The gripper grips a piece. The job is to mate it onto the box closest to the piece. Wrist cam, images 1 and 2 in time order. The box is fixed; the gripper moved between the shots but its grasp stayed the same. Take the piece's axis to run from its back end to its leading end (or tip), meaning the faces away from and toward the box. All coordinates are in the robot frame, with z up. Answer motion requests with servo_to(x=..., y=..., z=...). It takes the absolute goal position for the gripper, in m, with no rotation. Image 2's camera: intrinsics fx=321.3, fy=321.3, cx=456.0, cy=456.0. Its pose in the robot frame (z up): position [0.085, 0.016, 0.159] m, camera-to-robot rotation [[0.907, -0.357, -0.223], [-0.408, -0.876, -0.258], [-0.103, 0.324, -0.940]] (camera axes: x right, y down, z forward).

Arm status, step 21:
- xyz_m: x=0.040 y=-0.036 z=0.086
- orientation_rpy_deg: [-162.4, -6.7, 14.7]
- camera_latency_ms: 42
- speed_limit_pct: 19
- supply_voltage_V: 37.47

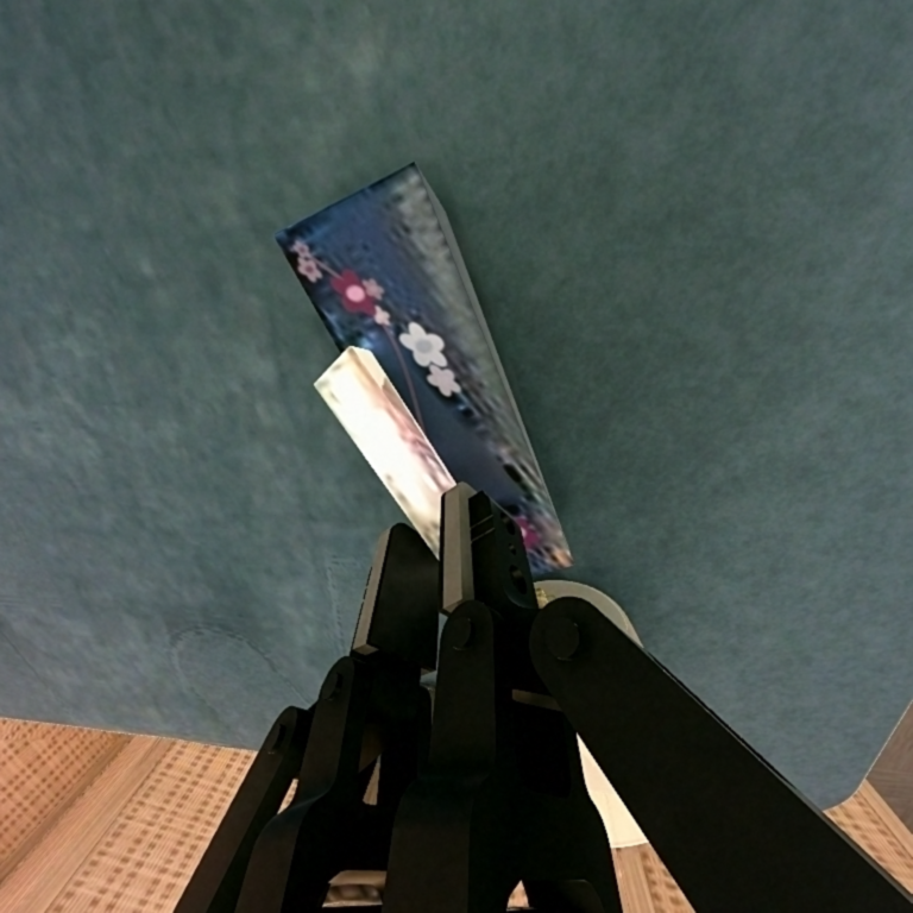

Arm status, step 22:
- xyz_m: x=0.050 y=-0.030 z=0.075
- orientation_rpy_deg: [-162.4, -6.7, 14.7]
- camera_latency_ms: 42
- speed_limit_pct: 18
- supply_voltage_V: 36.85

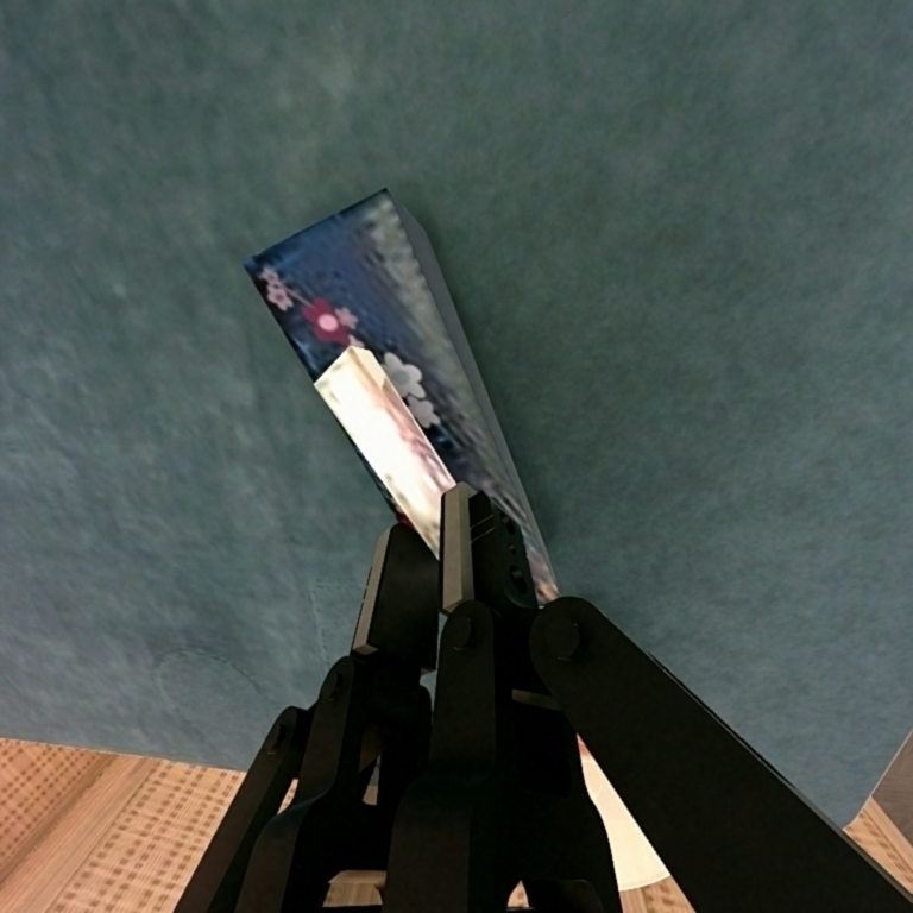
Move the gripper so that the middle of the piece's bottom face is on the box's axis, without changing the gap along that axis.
servo_to(x=0.050, y=-0.031, z=0.075)
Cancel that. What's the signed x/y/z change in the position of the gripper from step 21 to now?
x=0.010 y=0.006 z=-0.011
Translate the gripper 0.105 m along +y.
servo_to(x=0.050, y=0.075, z=0.075)
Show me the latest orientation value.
[-162.4, -6.7, 14.7]
